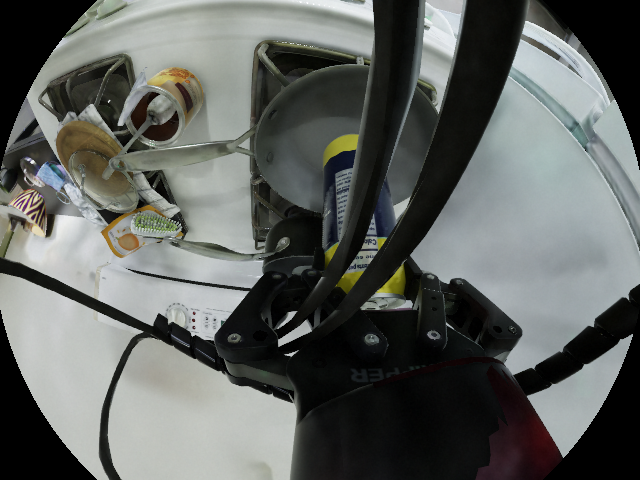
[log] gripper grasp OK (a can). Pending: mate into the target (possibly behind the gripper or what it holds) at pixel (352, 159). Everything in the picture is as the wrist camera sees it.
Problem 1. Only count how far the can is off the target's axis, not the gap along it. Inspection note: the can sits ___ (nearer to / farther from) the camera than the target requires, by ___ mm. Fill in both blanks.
Nearer to, 15 mm
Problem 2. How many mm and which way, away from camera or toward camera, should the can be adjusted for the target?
15 mm away from the camera.
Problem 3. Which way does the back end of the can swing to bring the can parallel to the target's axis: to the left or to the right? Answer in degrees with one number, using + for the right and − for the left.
+1
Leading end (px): (351, 152)
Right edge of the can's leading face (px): (375, 149)
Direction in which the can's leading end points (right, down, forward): [0.01, -0.88, 0.47]
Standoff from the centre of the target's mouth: 6 mm
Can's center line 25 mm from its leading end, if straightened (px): (354, 169)
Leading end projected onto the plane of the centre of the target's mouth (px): (350, 148)
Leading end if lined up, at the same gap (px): (352, 163)
